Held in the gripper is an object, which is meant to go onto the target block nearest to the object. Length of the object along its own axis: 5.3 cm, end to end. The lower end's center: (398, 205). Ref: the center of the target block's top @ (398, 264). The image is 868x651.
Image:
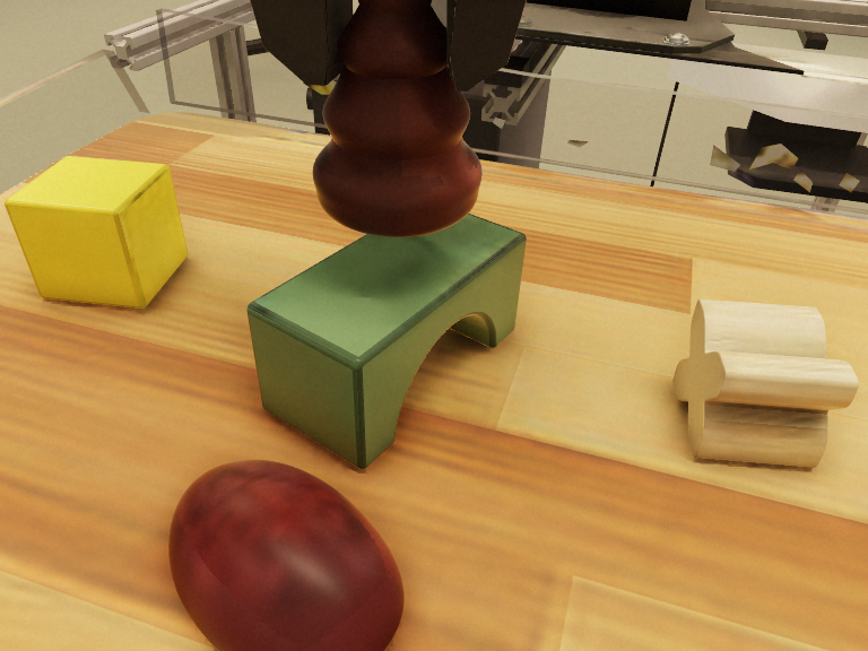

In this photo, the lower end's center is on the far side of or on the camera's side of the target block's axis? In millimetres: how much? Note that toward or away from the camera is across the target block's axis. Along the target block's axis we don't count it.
Far side, 2.2 mm
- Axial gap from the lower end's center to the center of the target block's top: 12.9 mm

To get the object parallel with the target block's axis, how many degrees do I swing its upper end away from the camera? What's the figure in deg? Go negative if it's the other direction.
0.4
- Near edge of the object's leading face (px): (398, 243)
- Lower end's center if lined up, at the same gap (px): (398, 210)
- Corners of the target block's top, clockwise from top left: (242, 303), (427, 195), (530, 232), (357, 365)
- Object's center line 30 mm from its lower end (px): (395, 54)
